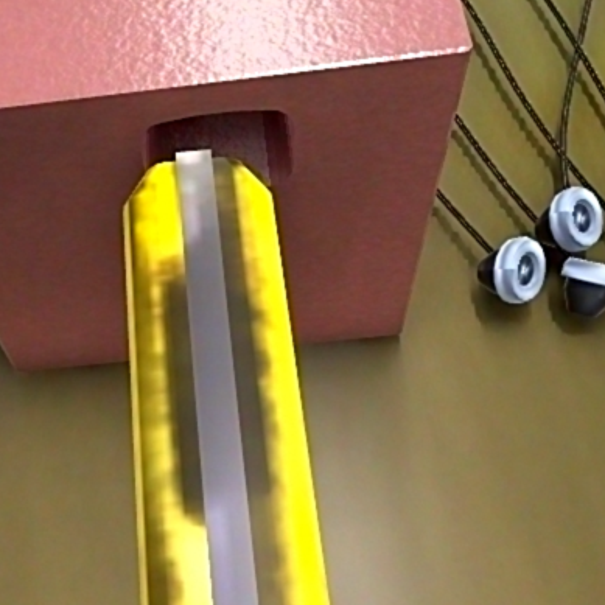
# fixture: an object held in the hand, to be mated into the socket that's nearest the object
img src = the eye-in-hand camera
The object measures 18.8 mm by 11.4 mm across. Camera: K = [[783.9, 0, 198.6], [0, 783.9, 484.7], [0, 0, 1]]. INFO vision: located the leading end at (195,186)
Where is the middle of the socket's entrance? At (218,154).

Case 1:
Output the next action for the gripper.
Turn the object 3 degrees counterclockwise, as seen from its rear end. Shift the object 3.5 mm right and 5.9 mm to the far side. Then push it straight in.
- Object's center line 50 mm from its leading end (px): (228,546)
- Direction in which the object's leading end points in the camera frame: [-0.07, -0.92, 0.39]
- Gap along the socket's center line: 11.3 mm
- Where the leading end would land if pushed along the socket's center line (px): (191,123)
